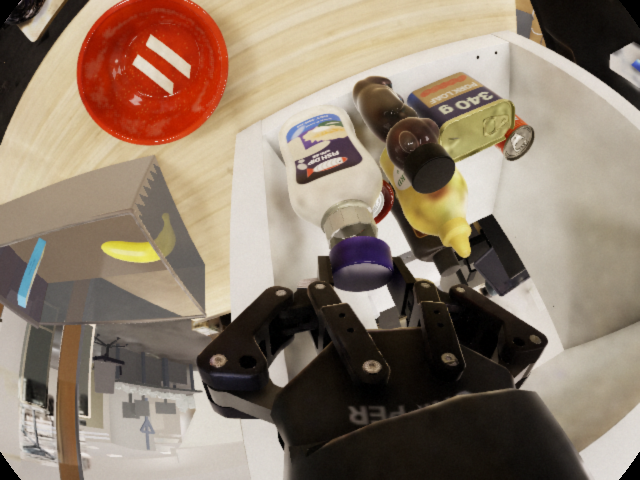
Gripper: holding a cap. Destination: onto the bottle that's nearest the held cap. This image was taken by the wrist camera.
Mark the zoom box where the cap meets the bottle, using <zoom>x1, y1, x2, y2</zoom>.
<zoom>300, 170, 400, 270</zoom>
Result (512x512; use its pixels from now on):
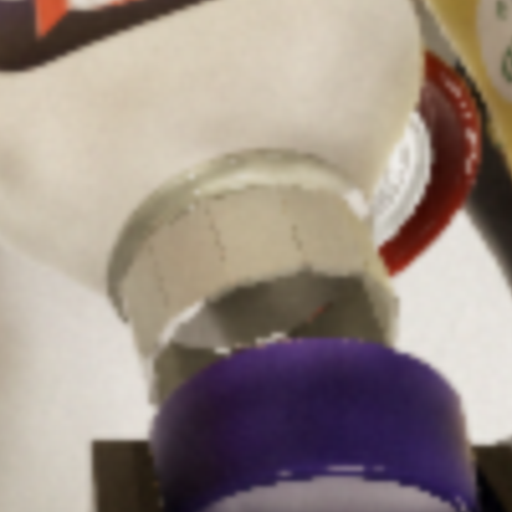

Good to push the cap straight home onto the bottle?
No. Swing the cap's rear end 11.3° to the right, pivoting on its leading end. Move the cap 4.5 mm further from the camera. Then slide it straight on.
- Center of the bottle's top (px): (274, 354)
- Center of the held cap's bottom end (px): (304, 432)
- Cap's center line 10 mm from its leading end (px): (310, 502)
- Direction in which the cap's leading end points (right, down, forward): [0.00, -0.82, 0.57]
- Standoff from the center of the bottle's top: 15.6 mm
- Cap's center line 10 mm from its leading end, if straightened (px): (326, 499)
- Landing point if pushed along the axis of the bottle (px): (270, 335)
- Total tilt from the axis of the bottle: 11.4°
